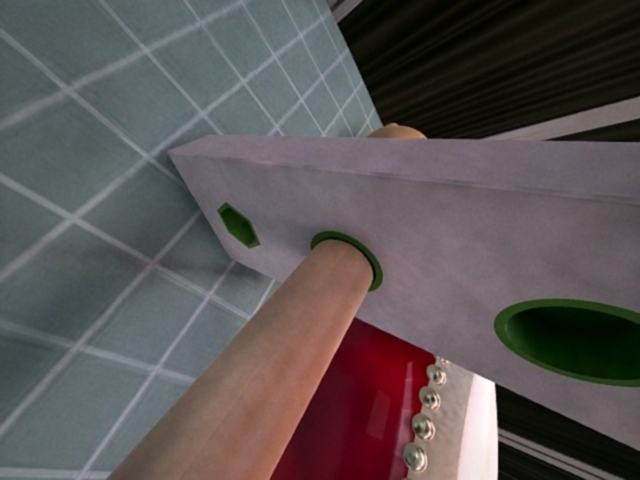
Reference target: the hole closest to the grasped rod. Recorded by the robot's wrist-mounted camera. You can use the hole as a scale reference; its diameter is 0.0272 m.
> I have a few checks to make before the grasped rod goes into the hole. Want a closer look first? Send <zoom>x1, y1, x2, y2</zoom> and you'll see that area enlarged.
<zoom>120, 140, 460, 480</zoom>
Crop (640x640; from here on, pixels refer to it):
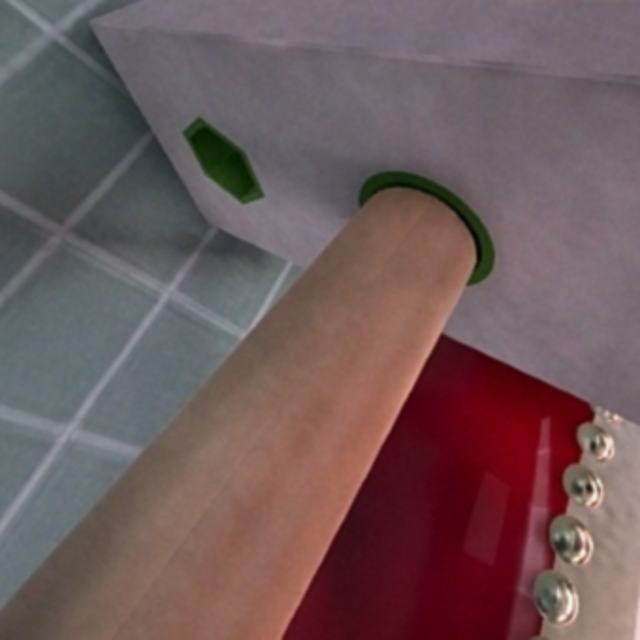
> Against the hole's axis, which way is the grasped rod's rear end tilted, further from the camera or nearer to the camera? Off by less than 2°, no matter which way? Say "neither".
neither
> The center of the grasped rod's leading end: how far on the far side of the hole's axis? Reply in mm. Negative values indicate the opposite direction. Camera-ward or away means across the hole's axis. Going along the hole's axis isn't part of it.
-3.8
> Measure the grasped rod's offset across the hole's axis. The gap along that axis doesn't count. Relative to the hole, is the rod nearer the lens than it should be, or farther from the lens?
Nearer
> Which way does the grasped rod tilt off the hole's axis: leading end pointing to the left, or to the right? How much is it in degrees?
0.5° left
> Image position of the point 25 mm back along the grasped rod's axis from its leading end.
(355, 327)
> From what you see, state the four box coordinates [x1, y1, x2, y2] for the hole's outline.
[368, 182, 481, 278]
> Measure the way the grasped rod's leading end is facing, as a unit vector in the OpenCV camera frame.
[0.53, -0.60, 0.60]
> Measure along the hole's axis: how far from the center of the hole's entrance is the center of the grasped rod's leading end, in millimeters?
1.5 mm
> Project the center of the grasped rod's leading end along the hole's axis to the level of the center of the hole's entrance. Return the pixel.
(427, 224)
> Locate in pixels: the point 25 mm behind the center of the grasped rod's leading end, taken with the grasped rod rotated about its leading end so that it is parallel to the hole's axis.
(353, 326)
